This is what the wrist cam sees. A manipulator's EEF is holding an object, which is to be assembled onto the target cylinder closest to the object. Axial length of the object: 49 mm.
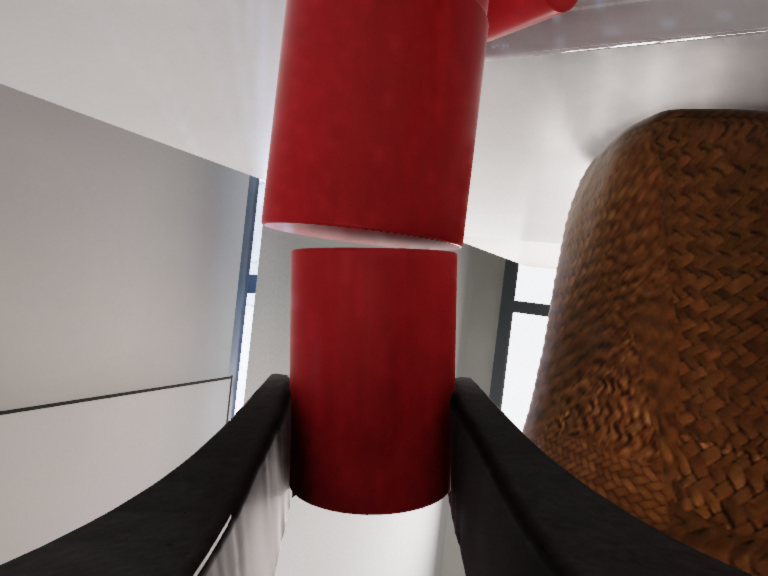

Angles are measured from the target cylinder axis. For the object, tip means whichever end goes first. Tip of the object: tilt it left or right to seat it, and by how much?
Right by 6°
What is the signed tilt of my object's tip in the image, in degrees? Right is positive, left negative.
-6°
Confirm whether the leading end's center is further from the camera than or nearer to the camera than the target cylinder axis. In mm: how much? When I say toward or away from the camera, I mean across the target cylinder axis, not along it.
Can't tell exactly from this view: probably between 17.0 mm nearer and 4.0 mm nearer. I'd look again from closer, or from another side.
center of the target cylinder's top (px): (362, 237)
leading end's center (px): (374, 251)
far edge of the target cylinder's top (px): (362, 244)
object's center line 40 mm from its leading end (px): (371, 438)
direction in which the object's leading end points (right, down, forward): [0.02, -1.00, -0.03]
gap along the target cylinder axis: 3.1 mm
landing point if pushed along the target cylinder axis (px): (375, 236)
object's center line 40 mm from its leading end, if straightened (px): (352, 437)
